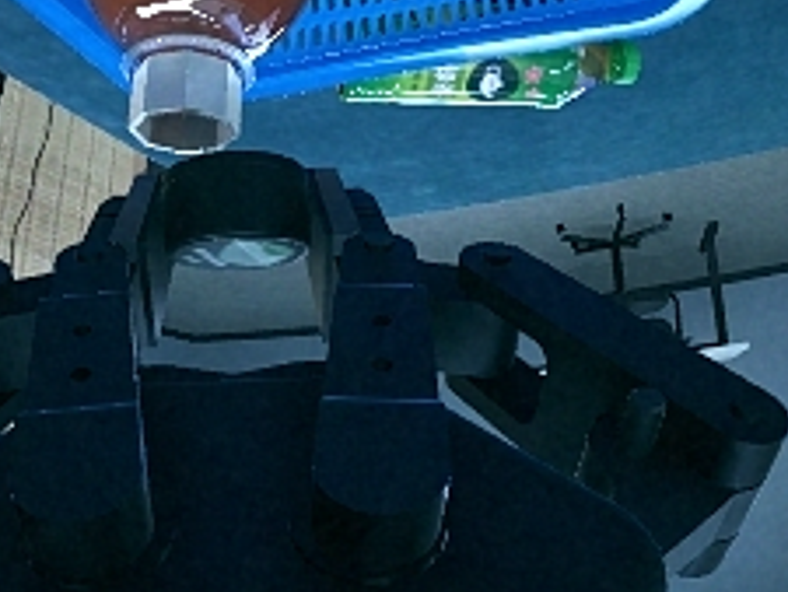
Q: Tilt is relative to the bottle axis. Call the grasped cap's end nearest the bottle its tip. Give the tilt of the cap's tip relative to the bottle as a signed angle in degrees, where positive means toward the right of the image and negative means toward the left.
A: -3.8°
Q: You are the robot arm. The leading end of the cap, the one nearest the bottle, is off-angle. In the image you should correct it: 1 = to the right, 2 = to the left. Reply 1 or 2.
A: 1
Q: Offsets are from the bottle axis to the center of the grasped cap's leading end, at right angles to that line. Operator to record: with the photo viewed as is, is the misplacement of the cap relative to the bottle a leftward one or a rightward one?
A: Rightward
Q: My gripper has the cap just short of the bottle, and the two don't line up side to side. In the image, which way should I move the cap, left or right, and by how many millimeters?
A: Left, 11.7 mm
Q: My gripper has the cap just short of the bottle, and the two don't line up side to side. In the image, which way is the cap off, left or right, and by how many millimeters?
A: Right, 11.7 mm
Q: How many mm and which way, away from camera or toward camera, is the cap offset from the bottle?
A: 6.7 mm toward the camera.
